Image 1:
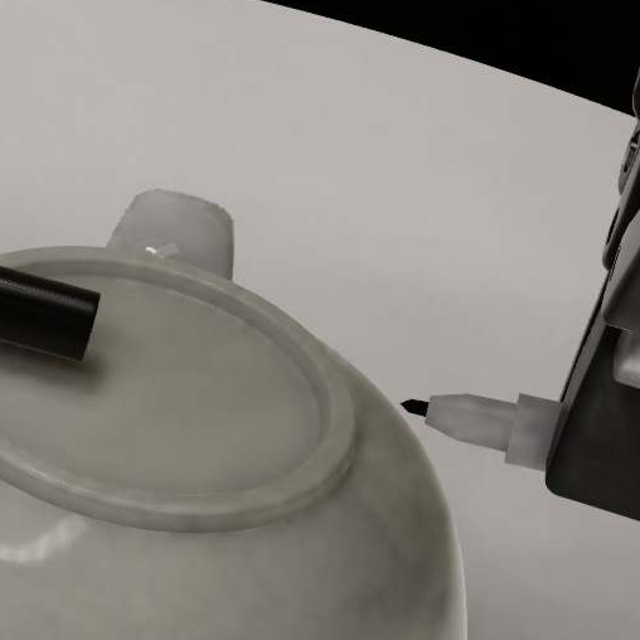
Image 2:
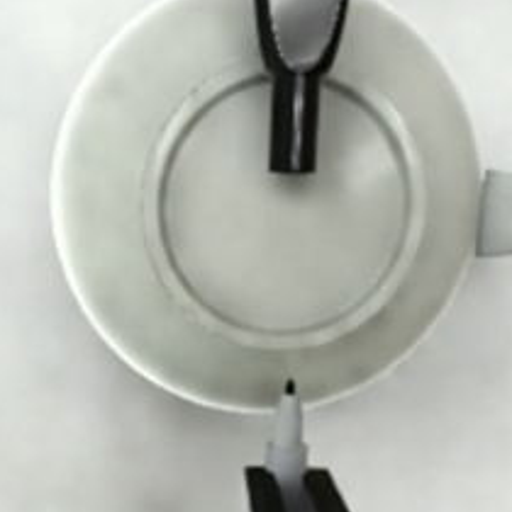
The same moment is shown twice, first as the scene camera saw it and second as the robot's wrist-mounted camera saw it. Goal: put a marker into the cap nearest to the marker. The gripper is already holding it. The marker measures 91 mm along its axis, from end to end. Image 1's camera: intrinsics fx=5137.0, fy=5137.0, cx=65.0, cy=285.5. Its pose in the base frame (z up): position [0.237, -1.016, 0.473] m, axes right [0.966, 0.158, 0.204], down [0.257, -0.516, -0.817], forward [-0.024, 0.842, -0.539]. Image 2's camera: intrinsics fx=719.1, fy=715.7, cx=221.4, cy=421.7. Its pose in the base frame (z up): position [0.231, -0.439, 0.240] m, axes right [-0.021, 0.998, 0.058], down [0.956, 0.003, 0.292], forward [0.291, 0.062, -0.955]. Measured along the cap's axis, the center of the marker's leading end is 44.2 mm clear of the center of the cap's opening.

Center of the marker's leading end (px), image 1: [399, 403]
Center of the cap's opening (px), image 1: [92, 328]
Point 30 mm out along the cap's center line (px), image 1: [299, 384]
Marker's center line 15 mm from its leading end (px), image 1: [504, 426]
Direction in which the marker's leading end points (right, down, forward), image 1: [-0.97, -0.21, 0.07]
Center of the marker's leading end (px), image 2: [290, 377]
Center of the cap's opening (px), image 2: [291, 173]
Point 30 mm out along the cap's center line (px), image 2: [285, 315]
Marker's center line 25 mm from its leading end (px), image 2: [285, 481]
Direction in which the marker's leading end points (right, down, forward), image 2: [0.03, -0.97, -0.23]
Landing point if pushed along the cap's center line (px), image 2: [301, 173]
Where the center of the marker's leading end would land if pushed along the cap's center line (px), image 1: [94, 320]
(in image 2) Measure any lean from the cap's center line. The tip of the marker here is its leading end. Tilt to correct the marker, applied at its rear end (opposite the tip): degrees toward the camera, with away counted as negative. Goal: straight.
-4°
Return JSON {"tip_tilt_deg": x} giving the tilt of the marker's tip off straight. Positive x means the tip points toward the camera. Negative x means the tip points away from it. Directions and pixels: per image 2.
{"tip_tilt_deg": -4}
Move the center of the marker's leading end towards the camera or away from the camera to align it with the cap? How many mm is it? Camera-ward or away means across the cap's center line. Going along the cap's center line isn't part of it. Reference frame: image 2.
Towards, 0.3 mm
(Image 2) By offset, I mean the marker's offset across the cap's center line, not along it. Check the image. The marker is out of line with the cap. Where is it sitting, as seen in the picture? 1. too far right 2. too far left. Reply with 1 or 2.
1
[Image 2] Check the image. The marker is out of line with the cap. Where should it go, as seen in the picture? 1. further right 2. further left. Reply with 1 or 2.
2
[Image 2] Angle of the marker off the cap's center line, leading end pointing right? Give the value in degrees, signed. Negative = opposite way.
0
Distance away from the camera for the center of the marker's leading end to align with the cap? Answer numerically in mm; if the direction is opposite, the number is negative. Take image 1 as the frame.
-1.7
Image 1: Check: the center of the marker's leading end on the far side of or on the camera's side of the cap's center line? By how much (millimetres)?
Far side, 1.7 mm
